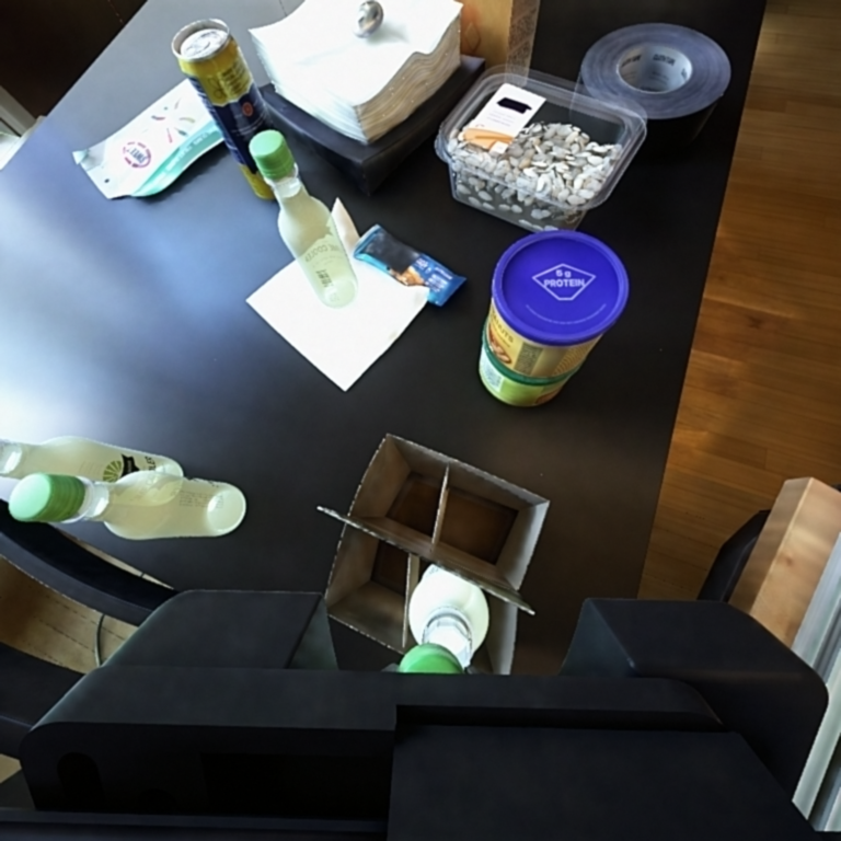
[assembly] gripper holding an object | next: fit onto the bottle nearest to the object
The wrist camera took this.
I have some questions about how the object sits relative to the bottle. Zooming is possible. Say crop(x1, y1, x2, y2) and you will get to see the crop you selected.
crop(350, 580, 520, 750)
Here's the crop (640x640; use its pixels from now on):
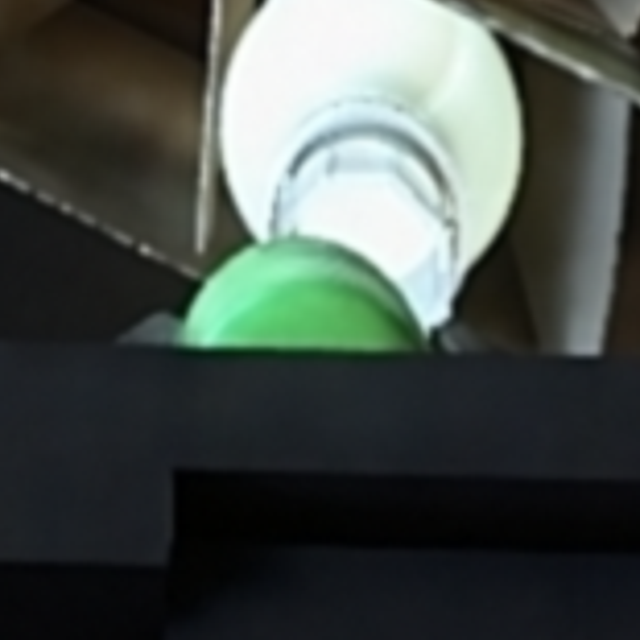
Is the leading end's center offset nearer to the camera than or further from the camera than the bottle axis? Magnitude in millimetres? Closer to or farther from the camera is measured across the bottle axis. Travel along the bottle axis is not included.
5.5 mm further
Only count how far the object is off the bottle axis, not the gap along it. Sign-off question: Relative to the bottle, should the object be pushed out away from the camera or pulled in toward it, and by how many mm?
In toward the camera, 5.5 mm
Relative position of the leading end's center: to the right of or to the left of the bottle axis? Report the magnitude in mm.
4.8 mm left
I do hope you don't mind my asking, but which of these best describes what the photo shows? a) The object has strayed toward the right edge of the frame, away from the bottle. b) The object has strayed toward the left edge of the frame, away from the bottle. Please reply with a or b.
b
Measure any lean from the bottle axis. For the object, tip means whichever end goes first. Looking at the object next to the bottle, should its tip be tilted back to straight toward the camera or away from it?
Its tip should be tilted back toward the camera.
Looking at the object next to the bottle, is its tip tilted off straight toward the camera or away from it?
Its tip is tilted off away from the camera.
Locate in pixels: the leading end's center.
(302, 386)
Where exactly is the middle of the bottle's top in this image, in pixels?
(361, 271)
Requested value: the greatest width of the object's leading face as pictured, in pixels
315
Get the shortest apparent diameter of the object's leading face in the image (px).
260
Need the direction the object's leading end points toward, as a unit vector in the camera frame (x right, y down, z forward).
[-0.02, 0.38, 0.93]
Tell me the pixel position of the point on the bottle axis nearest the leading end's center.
(358, 331)
